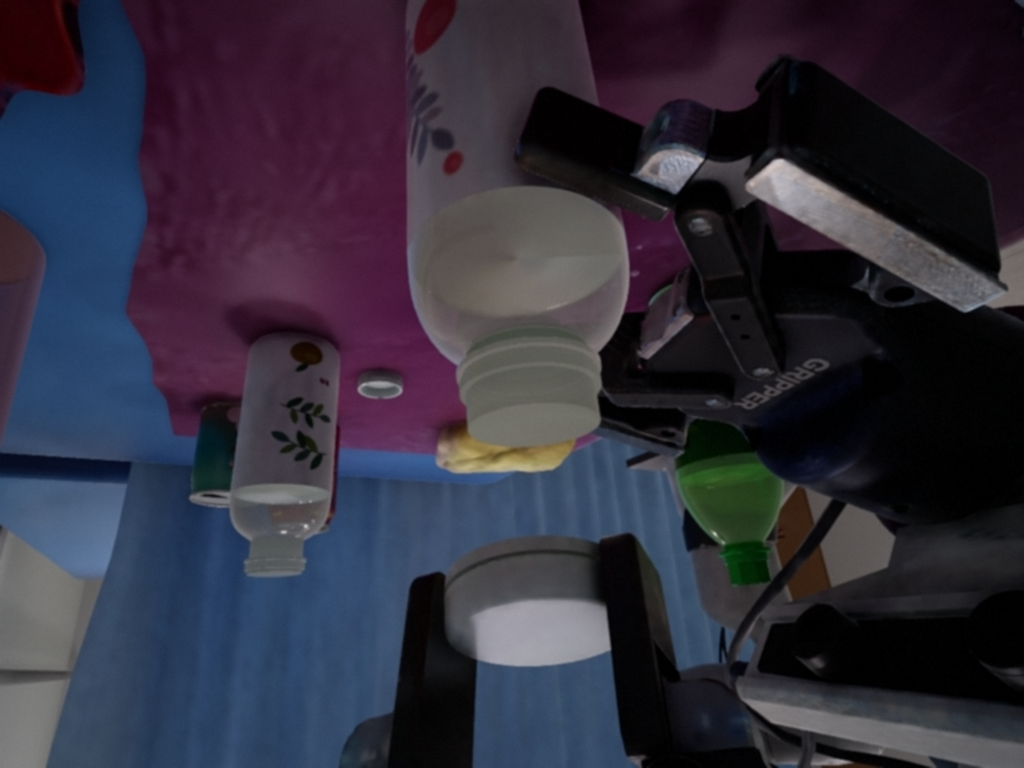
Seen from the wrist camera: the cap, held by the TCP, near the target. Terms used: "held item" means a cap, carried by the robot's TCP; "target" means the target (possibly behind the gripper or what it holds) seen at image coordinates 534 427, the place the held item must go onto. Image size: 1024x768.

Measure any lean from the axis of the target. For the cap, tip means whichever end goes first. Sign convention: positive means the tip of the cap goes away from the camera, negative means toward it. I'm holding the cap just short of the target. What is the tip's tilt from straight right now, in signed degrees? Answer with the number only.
20

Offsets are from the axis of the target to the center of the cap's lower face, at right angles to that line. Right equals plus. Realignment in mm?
2.6 mm

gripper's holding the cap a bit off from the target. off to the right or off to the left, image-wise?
to the left

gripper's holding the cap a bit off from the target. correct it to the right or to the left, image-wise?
to the right

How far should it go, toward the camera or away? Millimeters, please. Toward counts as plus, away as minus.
-12.0 mm

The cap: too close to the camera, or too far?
Too close
